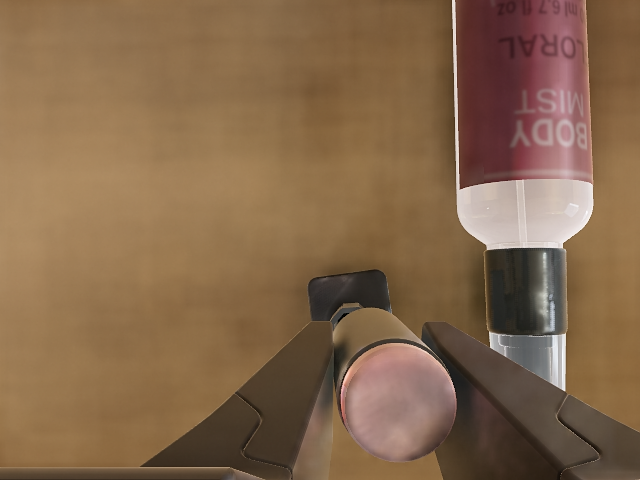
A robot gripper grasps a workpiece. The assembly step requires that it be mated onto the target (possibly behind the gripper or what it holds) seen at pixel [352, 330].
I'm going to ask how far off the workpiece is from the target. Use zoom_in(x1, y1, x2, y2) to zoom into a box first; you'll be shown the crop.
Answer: zoom_in(270, 250, 420, 400)
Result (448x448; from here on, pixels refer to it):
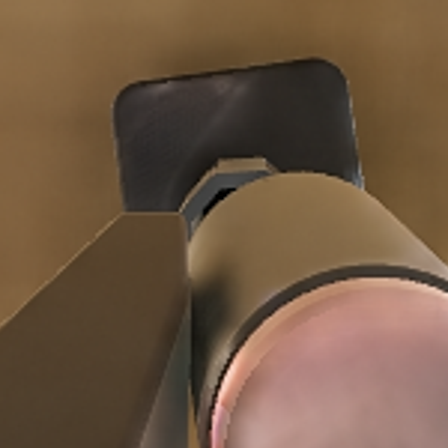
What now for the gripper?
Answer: Tilt the workpiece's rear end 3° to the left and 3° toward the top of the picture, pivoting on its leading end. Shift the workpiece 3.7 mm to the left and 1.4 mm toward the top of the picture. Then guide it straight on.
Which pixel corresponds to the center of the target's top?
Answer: (245, 240)
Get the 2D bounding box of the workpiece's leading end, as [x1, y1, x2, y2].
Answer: [178, 172, 420, 414]
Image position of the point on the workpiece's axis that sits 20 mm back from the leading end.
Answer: (327, 347)
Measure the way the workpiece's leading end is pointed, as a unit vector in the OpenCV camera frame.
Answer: [0.00, 0.02, 1.00]
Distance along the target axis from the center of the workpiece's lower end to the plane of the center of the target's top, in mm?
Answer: Unclear when looking along the axis: probably 20 to 36 mm. A side view would help.
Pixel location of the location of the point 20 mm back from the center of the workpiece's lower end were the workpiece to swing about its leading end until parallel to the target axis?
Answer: (311, 329)
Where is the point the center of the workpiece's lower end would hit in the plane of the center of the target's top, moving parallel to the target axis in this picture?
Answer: (287, 257)
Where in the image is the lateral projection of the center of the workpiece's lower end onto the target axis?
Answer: (247, 272)
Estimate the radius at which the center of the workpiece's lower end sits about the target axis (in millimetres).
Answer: 3.9 mm
